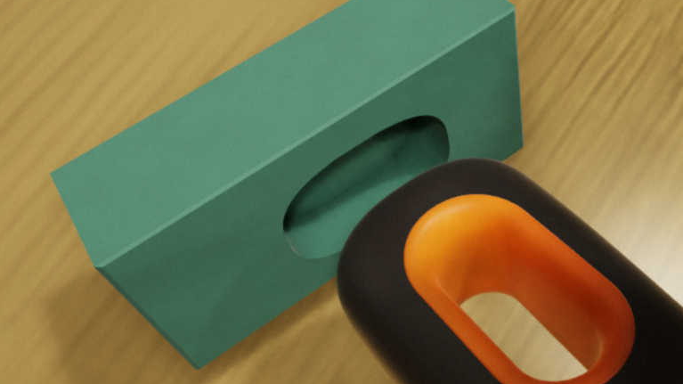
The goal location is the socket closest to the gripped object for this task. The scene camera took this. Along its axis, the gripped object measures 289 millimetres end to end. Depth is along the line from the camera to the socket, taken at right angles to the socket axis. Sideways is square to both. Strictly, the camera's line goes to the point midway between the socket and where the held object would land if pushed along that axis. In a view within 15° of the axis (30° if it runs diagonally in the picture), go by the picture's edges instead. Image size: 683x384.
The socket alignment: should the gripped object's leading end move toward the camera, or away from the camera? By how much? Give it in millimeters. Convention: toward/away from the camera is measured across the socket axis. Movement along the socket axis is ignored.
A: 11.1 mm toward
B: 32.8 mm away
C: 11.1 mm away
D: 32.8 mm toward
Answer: C
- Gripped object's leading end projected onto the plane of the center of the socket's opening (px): [354, 154]
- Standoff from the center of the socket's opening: 16.2 mm
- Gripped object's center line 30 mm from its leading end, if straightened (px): [519, 338]
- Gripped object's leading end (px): [404, 210]
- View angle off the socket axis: 54°
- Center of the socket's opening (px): [370, 187]
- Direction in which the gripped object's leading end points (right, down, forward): [-0.58, -0.57, 0.59]
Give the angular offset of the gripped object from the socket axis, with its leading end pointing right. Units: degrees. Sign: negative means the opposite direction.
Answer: -1
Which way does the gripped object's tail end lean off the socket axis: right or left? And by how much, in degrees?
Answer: Right, 1°
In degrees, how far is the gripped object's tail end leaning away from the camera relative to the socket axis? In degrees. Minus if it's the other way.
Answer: -1
